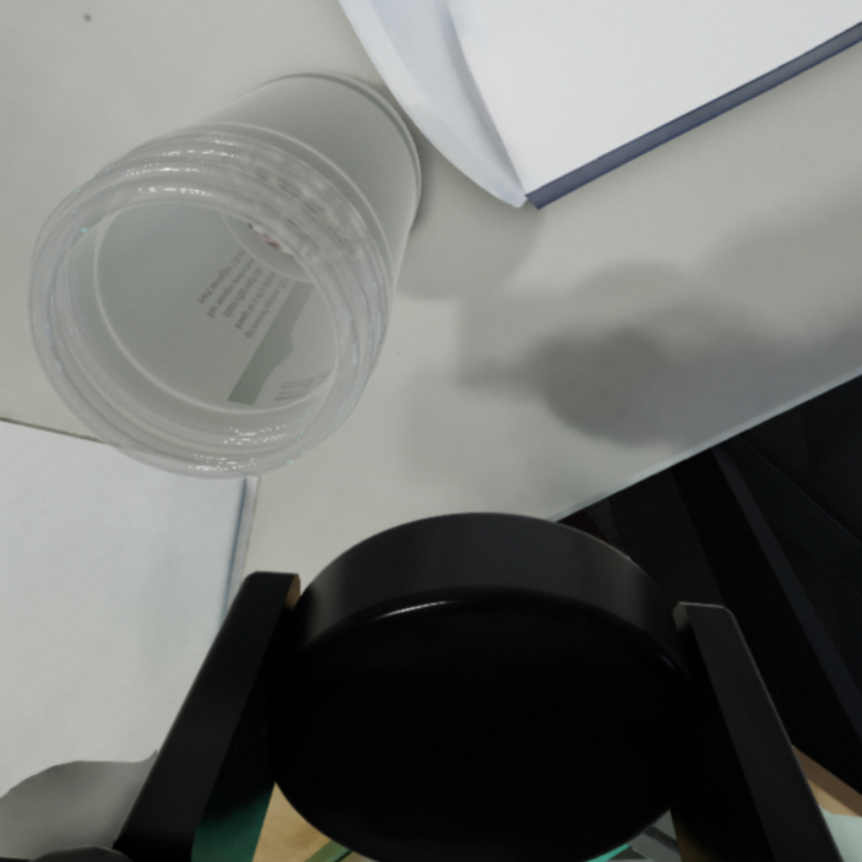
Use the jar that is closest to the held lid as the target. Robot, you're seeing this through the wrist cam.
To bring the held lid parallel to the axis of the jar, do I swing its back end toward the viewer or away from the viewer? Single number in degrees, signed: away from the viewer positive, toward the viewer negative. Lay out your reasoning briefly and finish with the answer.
If it were straight, the held lid would be seen about 48° from end-on
It's seen about 49° from end-on
Its back end leans 49 - 48 = 1° away from the viewer, so its leading end points toward the viewer
So: -1

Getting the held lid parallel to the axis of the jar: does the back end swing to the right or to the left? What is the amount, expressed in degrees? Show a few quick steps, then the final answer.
Leading end at (481, 667)
10 mm back along its center line: (482, 735)
If it were straight, that would be at (482, 734)
The difference has a component of 0.2 px to the right
At about 8.41 px/mm, that's 0.2 / 8.41 = 0.0 mm
Its back end leans asin(0.0 / 10) = 0° that way
So: 0°

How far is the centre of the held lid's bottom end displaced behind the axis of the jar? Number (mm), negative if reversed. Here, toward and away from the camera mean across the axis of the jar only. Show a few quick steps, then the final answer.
Leading end at (481, 667), jar at (192, 346)
Gap along the axis ≈ 20.8 mm
Pushed straight on, it lands at (479, 559)
Its miss has a component of 139.0 px away from the viewer
Scale that way ≈ 5.93 px/mm
Offset = 139.0 / 5.93 = 23.4 mm
So: 23.4

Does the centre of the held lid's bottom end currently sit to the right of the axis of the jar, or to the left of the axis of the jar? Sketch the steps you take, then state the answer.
Leading end at (481, 667), jar at (192, 346)
Gap along the axis ≈ 20.8 mm
Pushed straight on, it lands at (479, 559)
Its miss has a component of 328.9 px to the right
Scale that way ≈ 7.18 px/mm
Offset = 328.9 / 7.18 = 45.8 mm
So: right
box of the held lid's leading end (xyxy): [285, 510, 678, 789]
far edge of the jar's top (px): (175, 479)
